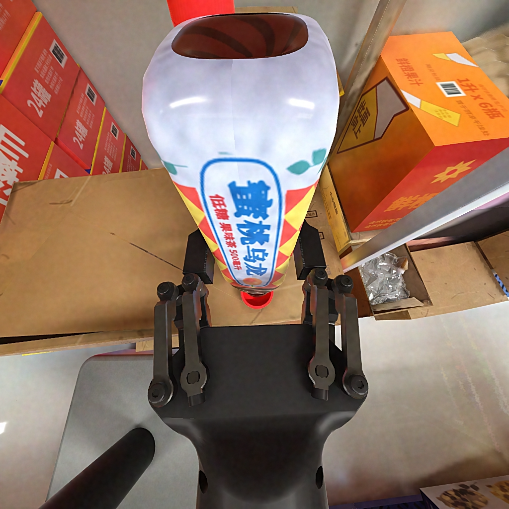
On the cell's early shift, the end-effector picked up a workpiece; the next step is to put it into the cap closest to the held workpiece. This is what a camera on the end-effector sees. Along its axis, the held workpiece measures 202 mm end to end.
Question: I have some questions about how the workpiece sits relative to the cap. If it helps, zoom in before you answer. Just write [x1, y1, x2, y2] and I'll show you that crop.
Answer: [210, 220, 320, 330]
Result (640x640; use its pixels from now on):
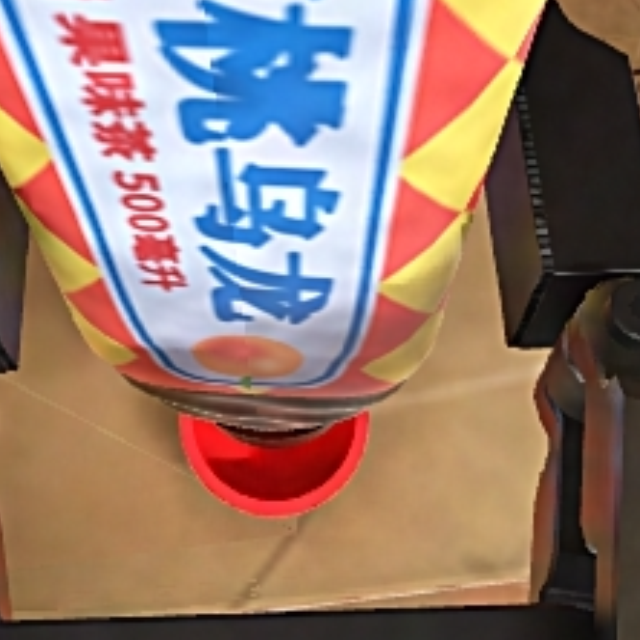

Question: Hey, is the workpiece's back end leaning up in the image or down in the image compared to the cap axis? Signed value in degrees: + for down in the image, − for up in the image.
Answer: -9

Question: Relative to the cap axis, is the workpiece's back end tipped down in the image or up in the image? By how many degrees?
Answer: 9 degrees up

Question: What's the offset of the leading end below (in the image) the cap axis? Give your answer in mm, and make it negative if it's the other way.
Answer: -9

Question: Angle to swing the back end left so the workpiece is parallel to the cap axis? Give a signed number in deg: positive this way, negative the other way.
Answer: -1

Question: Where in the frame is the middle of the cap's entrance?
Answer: (274, 416)

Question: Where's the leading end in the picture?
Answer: (274, 367)

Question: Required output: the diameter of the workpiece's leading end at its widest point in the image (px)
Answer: 164

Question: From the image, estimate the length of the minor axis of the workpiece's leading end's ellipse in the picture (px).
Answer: 156

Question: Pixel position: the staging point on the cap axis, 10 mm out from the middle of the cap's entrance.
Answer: (274, 408)

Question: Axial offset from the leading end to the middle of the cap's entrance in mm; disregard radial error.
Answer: Can't tell exactly from nearly end-on: roughly 0 to 13 mm. A side view would settle it.

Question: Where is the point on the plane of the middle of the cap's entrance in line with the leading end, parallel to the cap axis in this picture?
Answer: (274, 375)

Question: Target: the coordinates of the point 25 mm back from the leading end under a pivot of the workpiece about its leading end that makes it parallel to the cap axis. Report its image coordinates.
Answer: (274, 340)

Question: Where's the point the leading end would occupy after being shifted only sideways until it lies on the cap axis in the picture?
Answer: (274, 409)

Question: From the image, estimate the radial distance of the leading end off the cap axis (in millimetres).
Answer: 9
